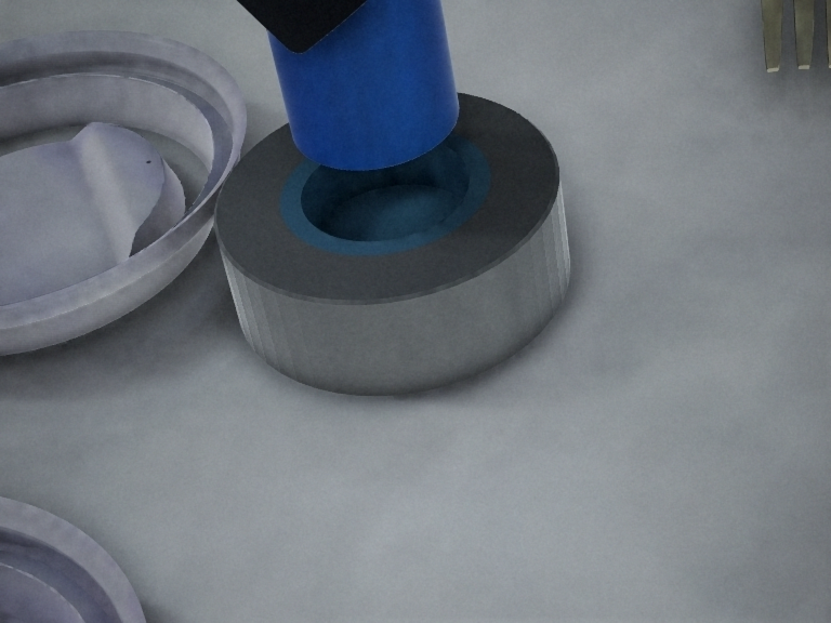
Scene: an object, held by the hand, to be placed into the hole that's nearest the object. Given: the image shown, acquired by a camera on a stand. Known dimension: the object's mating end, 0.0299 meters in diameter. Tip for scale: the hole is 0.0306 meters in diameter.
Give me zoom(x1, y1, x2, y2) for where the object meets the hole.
zoom(200, 0, 580, 380)
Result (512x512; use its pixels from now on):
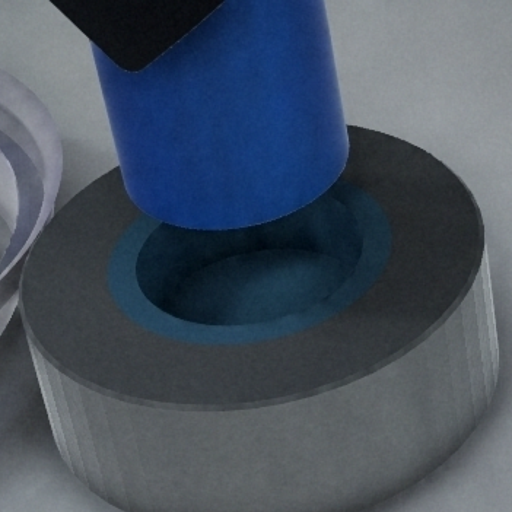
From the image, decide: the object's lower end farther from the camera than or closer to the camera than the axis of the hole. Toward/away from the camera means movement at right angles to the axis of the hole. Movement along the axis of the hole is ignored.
Farther
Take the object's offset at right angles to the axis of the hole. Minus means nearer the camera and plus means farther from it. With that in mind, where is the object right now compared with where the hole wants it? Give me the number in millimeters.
+3.0 mm
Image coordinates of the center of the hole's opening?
(248, 253)
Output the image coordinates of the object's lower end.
(236, 163)
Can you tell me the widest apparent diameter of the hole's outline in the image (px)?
230 px
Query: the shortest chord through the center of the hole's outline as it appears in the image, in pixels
135 px
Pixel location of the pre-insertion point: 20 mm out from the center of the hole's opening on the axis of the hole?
(224, 128)
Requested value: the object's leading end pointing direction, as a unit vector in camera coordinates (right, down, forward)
[0.15, 0.76, 0.64]
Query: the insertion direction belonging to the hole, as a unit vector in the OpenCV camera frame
[0.14, 0.75, 0.65]
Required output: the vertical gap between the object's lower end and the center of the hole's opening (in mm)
12.4 mm
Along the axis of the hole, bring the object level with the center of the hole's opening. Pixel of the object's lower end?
(251, 239)
